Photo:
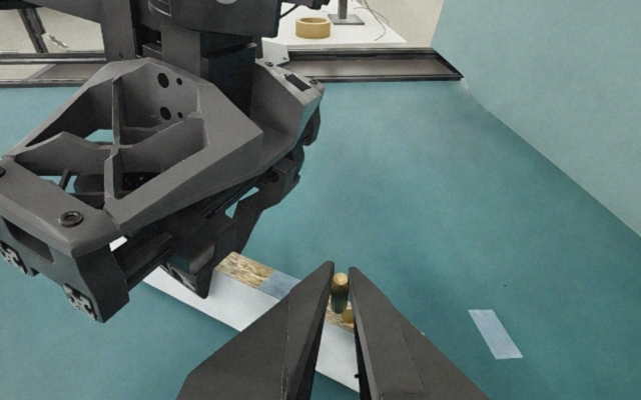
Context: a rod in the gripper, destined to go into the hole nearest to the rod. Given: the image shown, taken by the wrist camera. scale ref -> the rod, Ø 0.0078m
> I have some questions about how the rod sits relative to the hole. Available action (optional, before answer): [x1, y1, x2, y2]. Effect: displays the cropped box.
[270, 250, 380, 360]
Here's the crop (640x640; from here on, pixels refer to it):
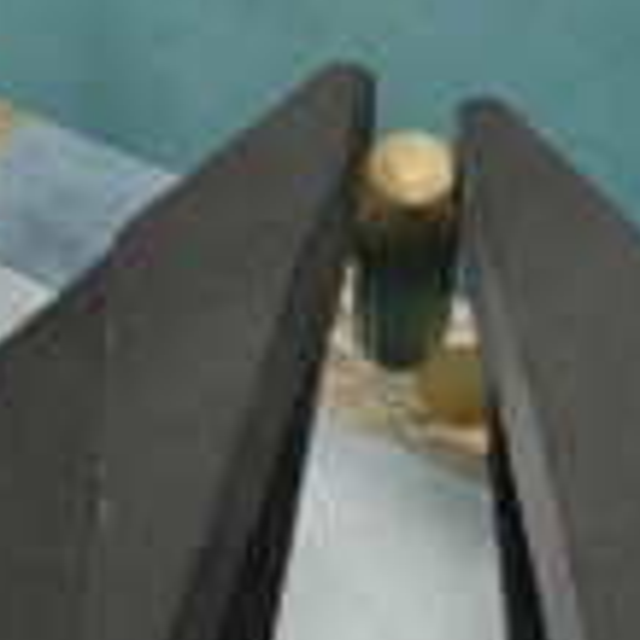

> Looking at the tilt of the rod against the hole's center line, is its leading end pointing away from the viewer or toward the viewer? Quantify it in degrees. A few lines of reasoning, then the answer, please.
Leading end at (400, 340)
20 mm back along its center line: (409, 201)
If it were straight, that would be at (416, 179)
The difference has a component of 22.0 px toward the viewer
At about 10.8 px/mm, that's 22.0 / 10.8 = 2.0 mm
Its back end leans asin(2.0 / 20) = 6° that way, so its leading end points away from the viewer
Answer: 6° away

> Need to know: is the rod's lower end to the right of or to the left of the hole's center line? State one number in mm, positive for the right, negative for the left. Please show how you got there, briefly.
Leading end at (400, 340), hole at (462, 386)
Gap along the axis ≈ 8.7 mm
Pushed straight in, it lands at (393, 403)
Its miss has a component of 66.6 px to the left
Scale that way ≈ 12.18 px/mm
Offset = 66.6 / 12.18 = 5.5 mm
Answer: -5.5

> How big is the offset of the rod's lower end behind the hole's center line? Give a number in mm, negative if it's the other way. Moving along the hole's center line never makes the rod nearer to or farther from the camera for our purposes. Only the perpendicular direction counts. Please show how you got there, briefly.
Leading end at (400, 340), hole at (462, 386)
Gap along the axis ≈ 8.7 mm
Pushed straight in, it lands at (393, 403)
Its miss has a component of 27.5 px toward the viewer
Scale that way ≈ 10.5 px/mm
Offset = 27.5 / 10.5 = 2.6 mm
Answer: -2.6

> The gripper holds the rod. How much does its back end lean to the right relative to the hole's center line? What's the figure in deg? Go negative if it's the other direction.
-1

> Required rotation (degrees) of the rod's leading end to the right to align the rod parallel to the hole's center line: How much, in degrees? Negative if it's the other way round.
-1

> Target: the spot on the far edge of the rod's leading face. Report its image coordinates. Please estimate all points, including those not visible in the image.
(405, 300)

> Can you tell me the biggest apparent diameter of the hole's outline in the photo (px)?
99

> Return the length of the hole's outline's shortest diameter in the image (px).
83

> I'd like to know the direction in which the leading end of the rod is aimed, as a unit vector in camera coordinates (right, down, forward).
[0.00, 0.73, 0.69]

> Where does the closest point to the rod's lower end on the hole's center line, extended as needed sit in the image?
(471, 323)

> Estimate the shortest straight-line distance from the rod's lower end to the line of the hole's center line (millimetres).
6.1
